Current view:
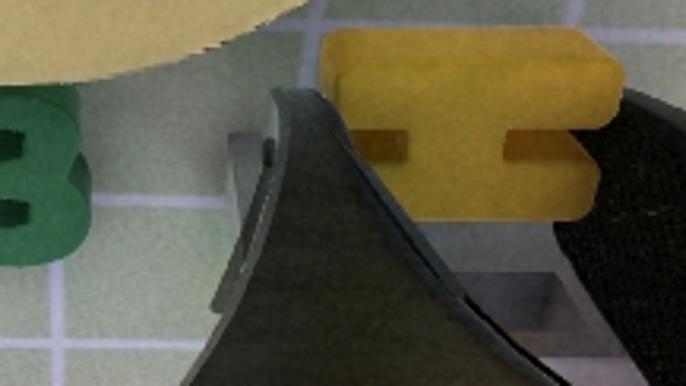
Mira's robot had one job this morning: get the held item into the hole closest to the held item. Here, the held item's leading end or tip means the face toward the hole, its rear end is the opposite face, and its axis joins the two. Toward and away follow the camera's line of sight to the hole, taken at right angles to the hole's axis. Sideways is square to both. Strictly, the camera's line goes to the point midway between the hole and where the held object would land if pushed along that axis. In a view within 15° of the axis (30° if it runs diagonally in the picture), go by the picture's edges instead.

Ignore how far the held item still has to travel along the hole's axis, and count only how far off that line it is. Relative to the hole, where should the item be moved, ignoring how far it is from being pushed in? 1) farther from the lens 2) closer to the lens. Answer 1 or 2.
1
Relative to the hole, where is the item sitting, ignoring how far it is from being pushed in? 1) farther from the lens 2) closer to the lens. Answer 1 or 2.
2
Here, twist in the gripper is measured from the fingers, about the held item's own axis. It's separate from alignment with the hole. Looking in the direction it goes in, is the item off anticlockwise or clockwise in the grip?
clockwise
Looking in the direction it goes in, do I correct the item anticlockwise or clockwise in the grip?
anticlockwise
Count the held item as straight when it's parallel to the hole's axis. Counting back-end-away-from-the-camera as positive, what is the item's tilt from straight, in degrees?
3 degrees
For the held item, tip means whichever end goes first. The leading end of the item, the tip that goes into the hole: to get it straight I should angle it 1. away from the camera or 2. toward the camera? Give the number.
1
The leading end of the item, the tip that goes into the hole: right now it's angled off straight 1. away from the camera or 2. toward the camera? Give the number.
2
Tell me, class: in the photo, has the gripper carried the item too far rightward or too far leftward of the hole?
It has carried it too far leftward.
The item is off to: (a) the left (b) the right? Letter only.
a
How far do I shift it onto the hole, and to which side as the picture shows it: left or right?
4 mm to the right
